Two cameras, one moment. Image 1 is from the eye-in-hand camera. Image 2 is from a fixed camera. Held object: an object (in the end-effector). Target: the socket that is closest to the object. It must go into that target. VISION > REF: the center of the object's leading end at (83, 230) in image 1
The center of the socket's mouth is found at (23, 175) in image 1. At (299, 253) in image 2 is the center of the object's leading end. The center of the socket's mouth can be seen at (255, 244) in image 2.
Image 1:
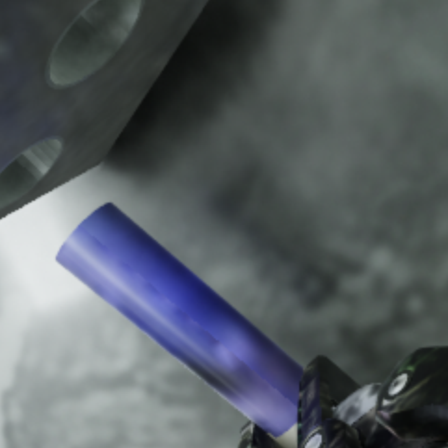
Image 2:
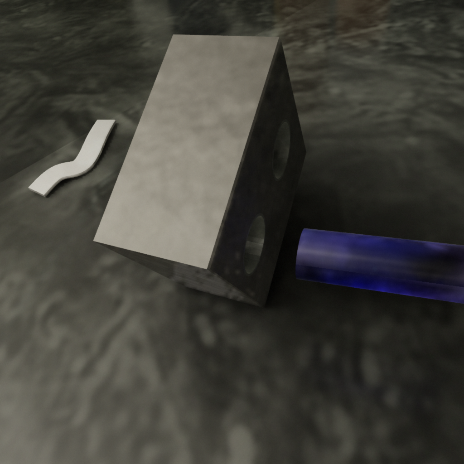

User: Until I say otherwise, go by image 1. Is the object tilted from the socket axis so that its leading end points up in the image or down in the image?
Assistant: Down
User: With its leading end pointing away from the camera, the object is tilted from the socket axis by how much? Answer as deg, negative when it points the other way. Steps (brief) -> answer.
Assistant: If it were straight, the object would be seen about 80° from end-on
It's seen about 76° from end-on
Its back end leans 80 - 76 = 4° closer to the camera, so its leading end points farther from the camera
=> 4
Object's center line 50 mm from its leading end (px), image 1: (258, 373)
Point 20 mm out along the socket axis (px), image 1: (95, 243)
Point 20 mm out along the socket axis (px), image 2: (310, 256)
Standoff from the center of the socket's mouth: 16.3 mm
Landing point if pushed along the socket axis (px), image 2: (255, 244)
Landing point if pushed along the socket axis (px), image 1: (23, 174)
